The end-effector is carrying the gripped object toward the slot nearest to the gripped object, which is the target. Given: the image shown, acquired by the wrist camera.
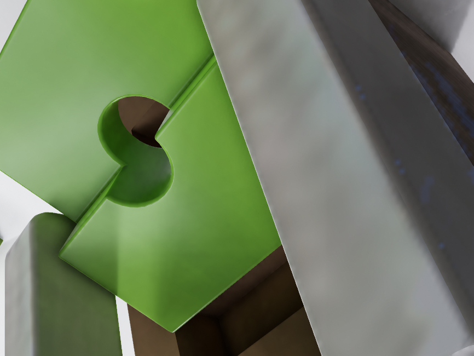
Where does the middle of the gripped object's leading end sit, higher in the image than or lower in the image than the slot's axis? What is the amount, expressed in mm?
higher, 9.3 mm
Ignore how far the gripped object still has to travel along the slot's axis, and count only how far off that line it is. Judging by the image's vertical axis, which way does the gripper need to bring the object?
Down
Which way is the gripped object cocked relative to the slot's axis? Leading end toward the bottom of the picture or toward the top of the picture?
down
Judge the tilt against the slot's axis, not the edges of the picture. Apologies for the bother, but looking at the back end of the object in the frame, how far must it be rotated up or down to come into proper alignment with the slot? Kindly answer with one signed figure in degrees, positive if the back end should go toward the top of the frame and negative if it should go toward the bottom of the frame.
-17°
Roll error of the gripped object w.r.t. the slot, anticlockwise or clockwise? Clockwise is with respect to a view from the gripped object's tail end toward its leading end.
clockwise
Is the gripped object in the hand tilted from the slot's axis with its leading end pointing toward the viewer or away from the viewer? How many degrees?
toward, 24 deg
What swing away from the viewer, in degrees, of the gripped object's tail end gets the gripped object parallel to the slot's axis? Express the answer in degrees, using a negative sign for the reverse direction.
-24
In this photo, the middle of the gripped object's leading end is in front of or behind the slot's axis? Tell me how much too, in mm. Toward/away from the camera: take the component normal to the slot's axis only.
in front, 6.5 mm
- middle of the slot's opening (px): [265, 276]
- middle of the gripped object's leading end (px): [267, 227]
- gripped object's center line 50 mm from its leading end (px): [53, 72]
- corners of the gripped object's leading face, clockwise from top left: [194, 268], [377, 103], [381, 164], [172, 334]
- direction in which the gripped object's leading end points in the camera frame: [0.80, 0.59, 0.14]
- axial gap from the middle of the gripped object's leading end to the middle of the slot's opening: 9.8 mm
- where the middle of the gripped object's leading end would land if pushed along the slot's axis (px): [300, 239]
